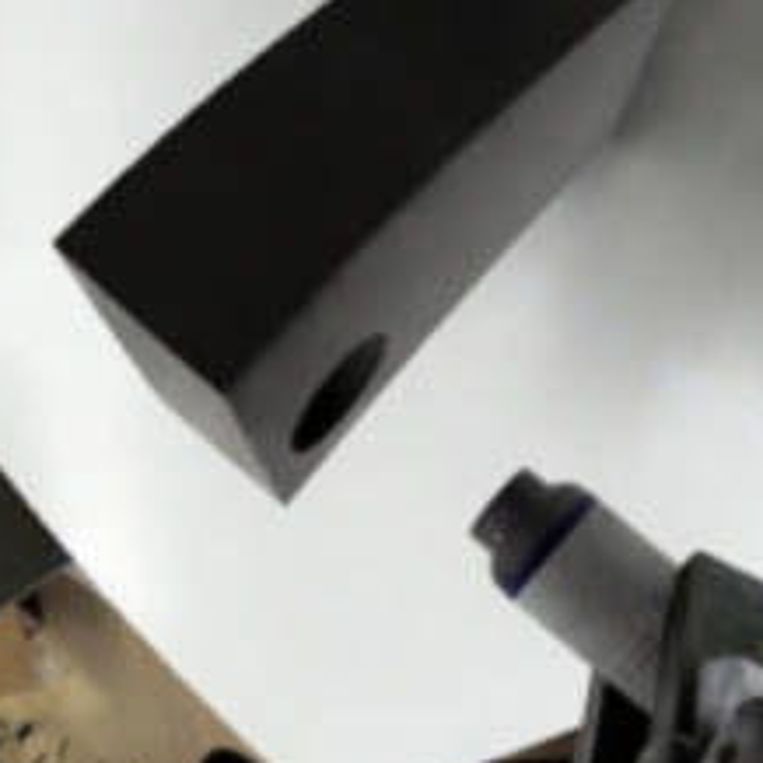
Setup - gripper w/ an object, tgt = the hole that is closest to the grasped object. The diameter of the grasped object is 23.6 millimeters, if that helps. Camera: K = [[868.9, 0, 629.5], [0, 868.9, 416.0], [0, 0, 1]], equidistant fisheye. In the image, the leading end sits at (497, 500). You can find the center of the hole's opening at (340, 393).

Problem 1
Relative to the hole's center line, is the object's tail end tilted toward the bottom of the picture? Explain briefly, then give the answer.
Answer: Leading end at (497, 500)
30 mm back along its center line: (628, 610)
If it were straight, that would be at (634, 600)
The difference has a component of 11.1 px toward the bottom of the picture
At about 5.64 px/mm, that's 11.1 / 5.64 = 2.0 mm
Its tail end leans asin(2.0 / 30) = 4° that way, so its leading end points toward the top of the picture
=> Yes
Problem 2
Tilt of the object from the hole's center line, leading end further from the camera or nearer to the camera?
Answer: Further
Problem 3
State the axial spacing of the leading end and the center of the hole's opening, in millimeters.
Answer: 30.8 mm
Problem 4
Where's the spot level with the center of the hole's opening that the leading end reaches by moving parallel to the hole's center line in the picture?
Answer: (362, 396)
